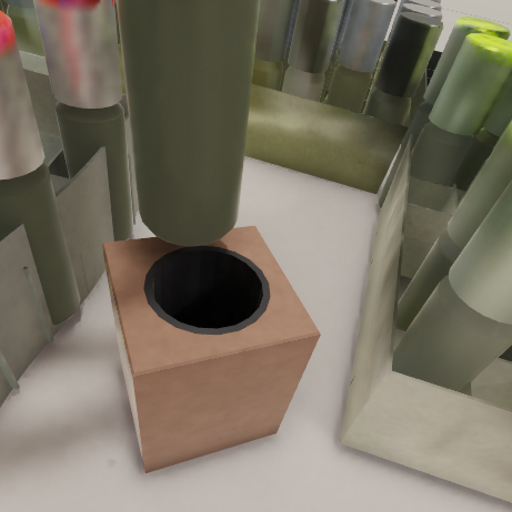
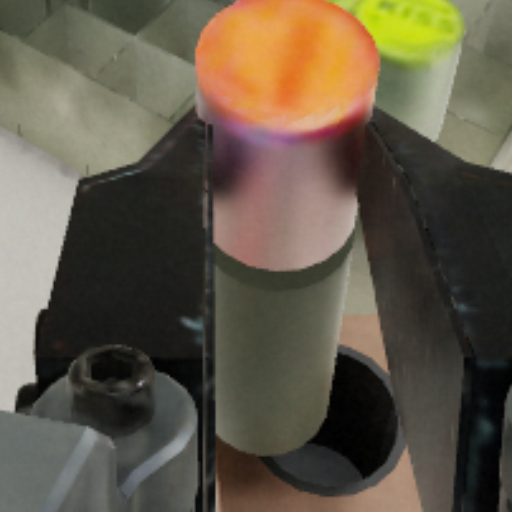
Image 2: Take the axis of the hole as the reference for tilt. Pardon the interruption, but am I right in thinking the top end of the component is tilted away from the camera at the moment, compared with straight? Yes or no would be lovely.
No

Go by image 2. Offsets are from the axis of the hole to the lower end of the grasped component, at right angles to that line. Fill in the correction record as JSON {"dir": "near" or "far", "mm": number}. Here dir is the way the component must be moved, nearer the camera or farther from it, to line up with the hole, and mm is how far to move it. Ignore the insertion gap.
{"dir": "far", "mm": 4.3}

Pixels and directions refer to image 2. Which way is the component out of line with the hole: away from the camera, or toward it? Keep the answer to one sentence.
It is out of line toward the camera.

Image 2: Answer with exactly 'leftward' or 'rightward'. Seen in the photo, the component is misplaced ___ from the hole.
leftward

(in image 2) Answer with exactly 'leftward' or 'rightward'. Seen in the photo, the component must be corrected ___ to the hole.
rightward

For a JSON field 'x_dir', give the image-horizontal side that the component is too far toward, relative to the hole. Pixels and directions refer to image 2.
left
